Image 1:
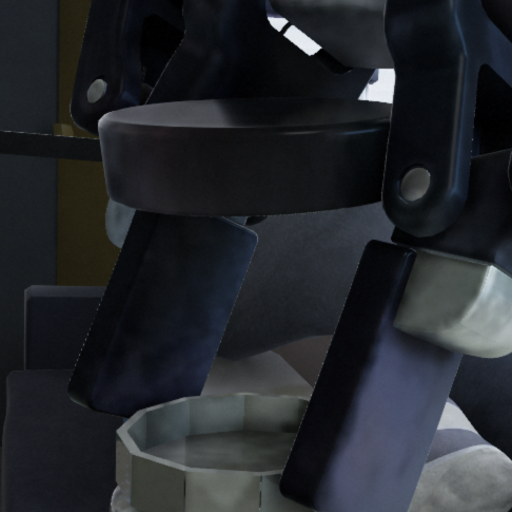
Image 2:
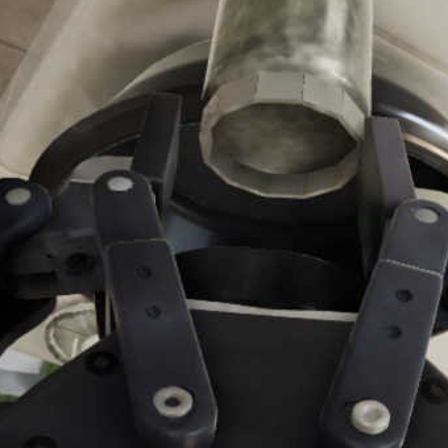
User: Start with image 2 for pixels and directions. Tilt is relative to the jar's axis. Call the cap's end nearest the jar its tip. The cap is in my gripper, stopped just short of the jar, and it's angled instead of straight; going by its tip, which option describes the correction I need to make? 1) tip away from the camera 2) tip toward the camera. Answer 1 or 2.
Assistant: 1

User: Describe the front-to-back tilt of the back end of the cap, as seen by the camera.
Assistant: Leaning away from the camera

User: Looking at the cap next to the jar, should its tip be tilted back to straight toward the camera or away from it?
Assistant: Its tip should be tilted back away from the camera.

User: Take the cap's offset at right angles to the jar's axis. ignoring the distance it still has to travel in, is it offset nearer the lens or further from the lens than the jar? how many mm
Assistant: nearer the lens, 2.9 mm

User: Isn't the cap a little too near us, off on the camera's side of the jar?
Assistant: Yes

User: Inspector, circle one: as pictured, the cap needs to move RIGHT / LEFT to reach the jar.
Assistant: Right

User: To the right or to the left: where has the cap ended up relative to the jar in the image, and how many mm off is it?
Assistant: To the left, 1.6 mm
